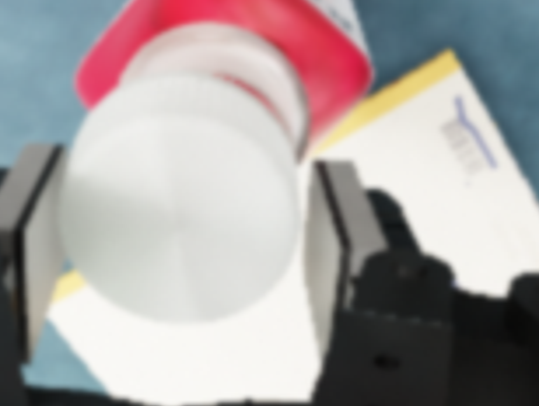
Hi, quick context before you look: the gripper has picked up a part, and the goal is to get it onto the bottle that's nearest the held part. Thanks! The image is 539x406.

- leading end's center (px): [184, 176]
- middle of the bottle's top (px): [203, 157]
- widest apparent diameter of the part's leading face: 225 px
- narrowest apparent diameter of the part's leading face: 199 px
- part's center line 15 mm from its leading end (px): [180, 218]
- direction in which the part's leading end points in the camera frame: [-0.02, -0.36, 0.93]
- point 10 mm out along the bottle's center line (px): [198, 179]
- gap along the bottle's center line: 4.8 mm
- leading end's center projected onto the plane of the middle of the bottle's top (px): [186, 165]
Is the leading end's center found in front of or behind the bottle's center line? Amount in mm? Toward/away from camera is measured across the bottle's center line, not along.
behind, 2.4 mm
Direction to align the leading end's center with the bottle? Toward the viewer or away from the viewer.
toward
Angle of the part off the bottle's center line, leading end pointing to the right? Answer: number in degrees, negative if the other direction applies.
-4
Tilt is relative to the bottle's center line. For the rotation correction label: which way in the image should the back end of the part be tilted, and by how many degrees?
Left, 4°
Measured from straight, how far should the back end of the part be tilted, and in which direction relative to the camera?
4°, toward the camera
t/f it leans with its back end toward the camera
false
